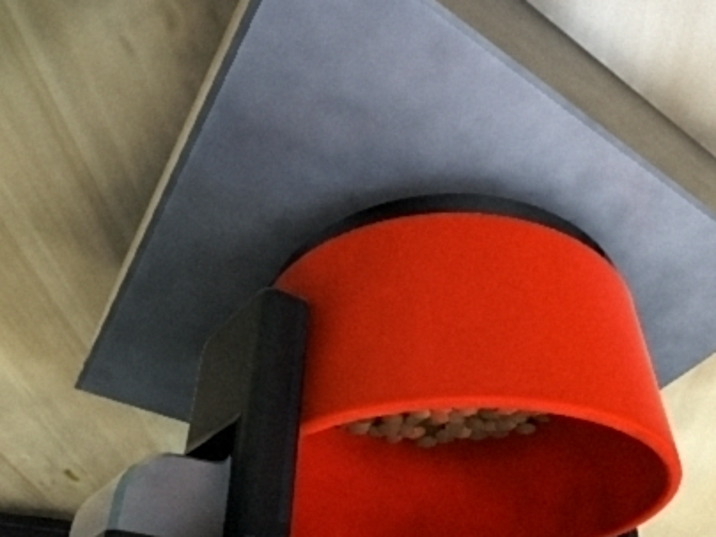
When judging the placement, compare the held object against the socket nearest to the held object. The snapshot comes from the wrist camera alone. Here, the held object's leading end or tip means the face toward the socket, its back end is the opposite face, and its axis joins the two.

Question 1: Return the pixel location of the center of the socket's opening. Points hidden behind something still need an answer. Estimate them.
(443, 349)
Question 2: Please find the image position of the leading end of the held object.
(445, 345)
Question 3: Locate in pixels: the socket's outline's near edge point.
(427, 194)
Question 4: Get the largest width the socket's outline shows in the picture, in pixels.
370 px
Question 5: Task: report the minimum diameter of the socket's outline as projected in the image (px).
255 px
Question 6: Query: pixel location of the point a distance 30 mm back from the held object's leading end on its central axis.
(452, 488)
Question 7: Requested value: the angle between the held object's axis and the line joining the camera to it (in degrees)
55.6 degrees
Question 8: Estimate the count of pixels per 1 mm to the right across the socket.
4.6
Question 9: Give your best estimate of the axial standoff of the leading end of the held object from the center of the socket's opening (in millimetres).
7.6 mm
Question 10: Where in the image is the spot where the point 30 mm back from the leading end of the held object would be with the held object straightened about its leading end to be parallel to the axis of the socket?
(459, 476)
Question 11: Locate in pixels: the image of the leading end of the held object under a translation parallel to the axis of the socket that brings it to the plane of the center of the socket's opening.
(442, 318)
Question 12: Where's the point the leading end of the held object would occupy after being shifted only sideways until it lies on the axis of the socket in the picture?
(445, 376)
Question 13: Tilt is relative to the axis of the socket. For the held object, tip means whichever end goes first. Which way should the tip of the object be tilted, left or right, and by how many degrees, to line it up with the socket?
Left, 2.7 degrees
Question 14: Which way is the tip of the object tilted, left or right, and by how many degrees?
Right, 2.7 degrees
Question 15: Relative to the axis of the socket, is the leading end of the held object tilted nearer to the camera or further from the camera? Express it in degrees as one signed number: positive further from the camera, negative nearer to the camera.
-8.4
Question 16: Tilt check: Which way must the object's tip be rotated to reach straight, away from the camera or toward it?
The tip must be rotated 8.4° away from the camera.
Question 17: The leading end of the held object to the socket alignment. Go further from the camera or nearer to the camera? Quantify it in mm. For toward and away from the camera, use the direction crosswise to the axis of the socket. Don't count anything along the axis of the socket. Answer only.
Further, 9.6 mm
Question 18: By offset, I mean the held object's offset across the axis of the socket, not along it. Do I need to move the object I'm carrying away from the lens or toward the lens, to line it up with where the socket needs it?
I need to move it away from the lens.
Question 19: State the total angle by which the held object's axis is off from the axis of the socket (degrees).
8.8 degrees
